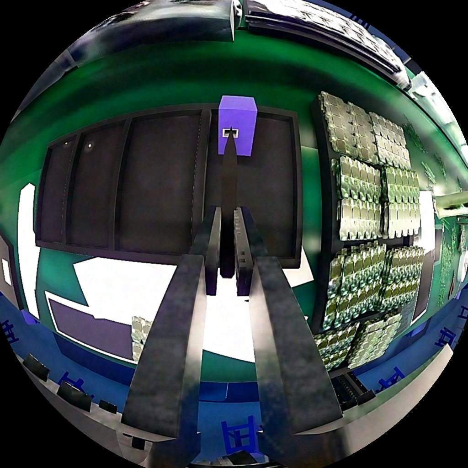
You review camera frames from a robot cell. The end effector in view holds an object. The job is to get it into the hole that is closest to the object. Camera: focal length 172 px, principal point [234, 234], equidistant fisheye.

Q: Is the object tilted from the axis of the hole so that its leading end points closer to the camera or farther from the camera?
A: Closer
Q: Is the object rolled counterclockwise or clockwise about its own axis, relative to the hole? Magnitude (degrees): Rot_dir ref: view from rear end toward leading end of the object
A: Can't tell exactly from this view: somewhere between 26° clockwise and 4° counterclockwise. I'd look again from closer, or from another side.
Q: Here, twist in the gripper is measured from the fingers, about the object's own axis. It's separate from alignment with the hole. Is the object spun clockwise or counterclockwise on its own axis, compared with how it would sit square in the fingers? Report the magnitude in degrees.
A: Hard to tell from this view: somewhere between 11° clockwise and 20° counterclockwise. A closer look or another angle would help.
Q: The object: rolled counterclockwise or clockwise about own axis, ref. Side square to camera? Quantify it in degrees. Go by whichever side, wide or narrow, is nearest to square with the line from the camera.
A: Can't tell exactly from this view: probably between 21° clockwise and 9° counterclockwise. I'd look again from closer, or from another side.
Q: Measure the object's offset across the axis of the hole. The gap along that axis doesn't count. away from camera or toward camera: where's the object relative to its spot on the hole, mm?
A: toward camera, 7.5 mm
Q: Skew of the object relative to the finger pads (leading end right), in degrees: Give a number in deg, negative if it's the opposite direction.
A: +1
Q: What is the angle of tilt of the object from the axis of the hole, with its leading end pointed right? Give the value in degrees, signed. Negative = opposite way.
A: -1
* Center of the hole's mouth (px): [230, 133]
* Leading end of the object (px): [231, 127]
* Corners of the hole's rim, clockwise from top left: [224, 129], [236, 130], [236, 136], [224, 136]
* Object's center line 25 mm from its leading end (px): [230, 143]
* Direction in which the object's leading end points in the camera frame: [0.02, -0.91, 0.41]
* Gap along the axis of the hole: 2.7 mm
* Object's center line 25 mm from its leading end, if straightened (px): [230, 140]
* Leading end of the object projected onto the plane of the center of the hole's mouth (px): [231, 125]
